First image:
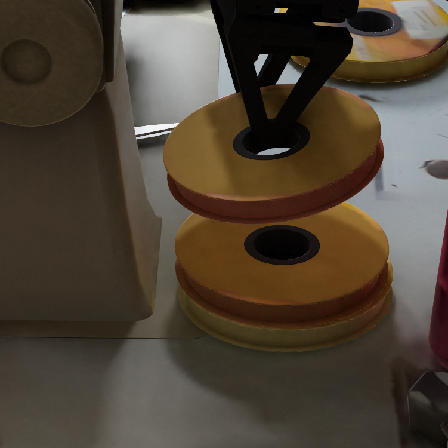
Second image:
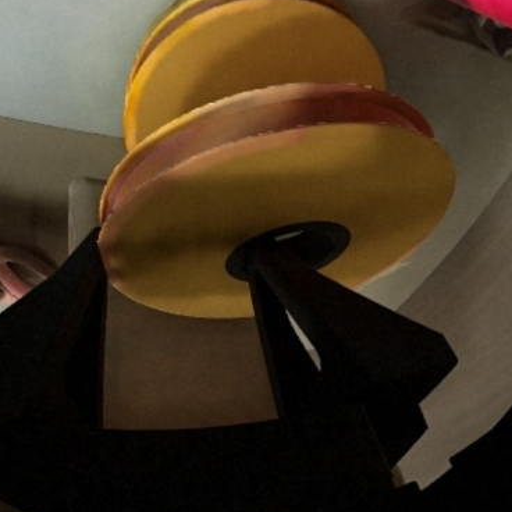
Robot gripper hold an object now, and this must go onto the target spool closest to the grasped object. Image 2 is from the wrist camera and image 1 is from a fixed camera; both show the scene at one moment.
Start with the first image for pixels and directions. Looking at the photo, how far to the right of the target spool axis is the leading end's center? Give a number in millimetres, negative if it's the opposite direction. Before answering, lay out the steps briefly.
Leading end at (275, 163), target spool at (281, 244)
Gap along the axis ≈ 49.2 mm
Pushed straight on, it lands at (273, 239)
Its miss has a component of 8.3 px to the left
Scale that way ≈ 1.78 px/mm
Offset = 8.3 / 1.78 = 4.7 mm
Answer: -4.7
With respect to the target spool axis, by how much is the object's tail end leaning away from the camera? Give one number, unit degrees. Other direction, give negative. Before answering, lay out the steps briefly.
Leading end at (275, 163)
10 mm back along its center line: (273, 147)
If it were straight, that would be at (275, 147)
The difference has a component of 0.3 px nearer to the camera
At about 0.9 px/mm, that's 0.3 / 0.9 = 0.3 mm
Its tail end leans asin(0.3 / 10) = 2° that way, so its leading end points further from the camera
Answer: -2
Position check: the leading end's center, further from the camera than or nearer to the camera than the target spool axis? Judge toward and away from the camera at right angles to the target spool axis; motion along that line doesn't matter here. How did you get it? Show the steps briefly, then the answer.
The first image: leading end at (275, 163), target spool at (281, 244)
The second image: leading end at (279, 218), target spool at (263, 129)
Let g be the gap along the axis, d the offset away from the first image's camera, and s the offset to the right in the first image
s ≈ -4.7 mm
In the first image it looks 44.4 mm out along the axis: 0.85 g + 0.53 d = 44.4
In the second image it looks 31.4 mm out along the axis: 0.63 g - 0.48 d - 0.61 s = 31.4
Solving: g = 49.1 mm, d = 5.0 mm
Answer: further
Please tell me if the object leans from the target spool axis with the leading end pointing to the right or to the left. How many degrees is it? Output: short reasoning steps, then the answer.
Leading end at (275, 163)
10 mm back along its center line: (273, 147)
If it were straight, that would be at (275, 147)
The difference has a component of 2.7 px to the left
At about 1.83 px/mm, that's 2.7 / 1.83 = 1.5 mm
Its tail end leans asin(1.5 / 10) = 9° that way, so its leading end points to the right
Answer: 9° right
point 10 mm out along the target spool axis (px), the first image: (282, 229)
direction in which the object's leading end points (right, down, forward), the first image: [0.12, 0.82, 0.56]
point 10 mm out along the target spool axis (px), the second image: (269, 142)
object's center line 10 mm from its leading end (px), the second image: (286, 242)
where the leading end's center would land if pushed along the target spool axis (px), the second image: (250, 135)
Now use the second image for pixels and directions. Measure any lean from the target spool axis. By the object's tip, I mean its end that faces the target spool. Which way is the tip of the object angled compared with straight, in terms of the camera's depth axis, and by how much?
Toward the camera, 8°
